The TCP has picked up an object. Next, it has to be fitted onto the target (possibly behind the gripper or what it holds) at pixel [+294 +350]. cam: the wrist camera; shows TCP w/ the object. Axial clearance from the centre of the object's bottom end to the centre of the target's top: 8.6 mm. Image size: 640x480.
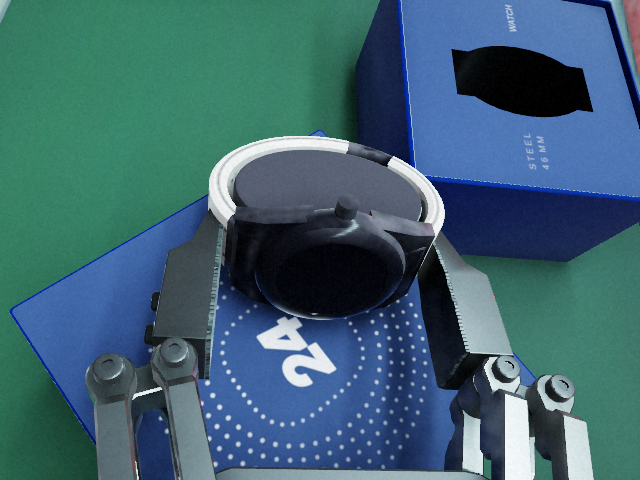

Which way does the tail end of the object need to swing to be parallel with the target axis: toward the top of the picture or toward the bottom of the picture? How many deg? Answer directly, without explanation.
down, 20°

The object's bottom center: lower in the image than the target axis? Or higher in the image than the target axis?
higher

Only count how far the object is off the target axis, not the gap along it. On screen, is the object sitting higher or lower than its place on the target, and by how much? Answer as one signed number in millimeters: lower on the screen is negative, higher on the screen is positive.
+10.8 mm
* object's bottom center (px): (316, 312)
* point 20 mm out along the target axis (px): (304, 336)
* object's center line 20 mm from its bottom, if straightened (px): (330, 293)
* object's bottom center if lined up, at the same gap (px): (298, 345)
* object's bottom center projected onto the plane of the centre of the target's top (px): (312, 318)
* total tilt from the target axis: 20°
